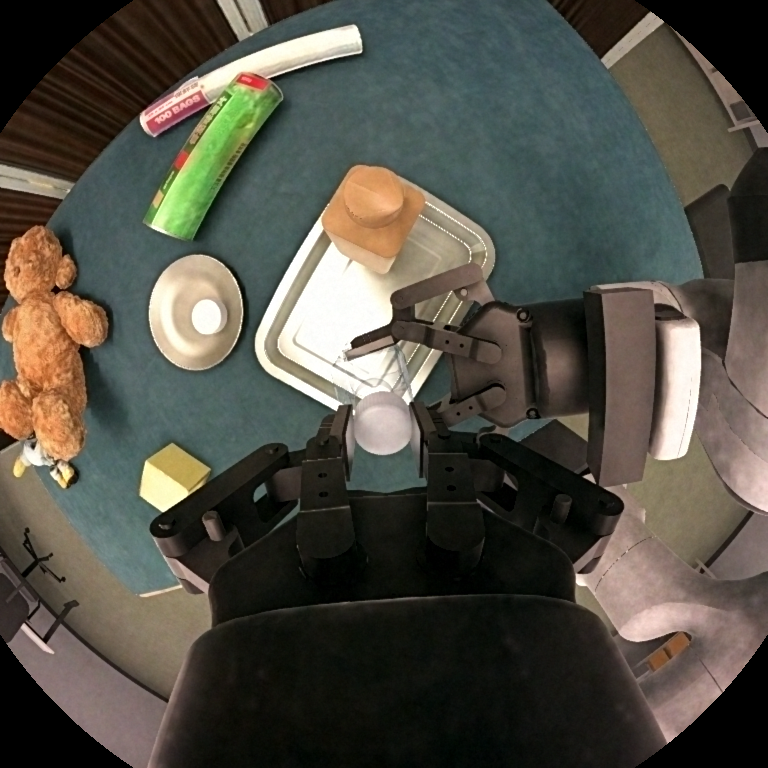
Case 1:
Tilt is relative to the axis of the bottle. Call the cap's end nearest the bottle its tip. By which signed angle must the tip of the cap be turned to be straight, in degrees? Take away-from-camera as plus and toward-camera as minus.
+9°
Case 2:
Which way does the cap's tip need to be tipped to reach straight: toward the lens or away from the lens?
Away from the lens, by 9°.
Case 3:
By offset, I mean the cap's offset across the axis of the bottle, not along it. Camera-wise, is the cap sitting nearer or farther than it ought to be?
farther
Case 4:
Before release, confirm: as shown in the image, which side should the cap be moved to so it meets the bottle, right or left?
Left
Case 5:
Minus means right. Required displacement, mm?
4 mm
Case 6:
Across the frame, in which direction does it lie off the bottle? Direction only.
right
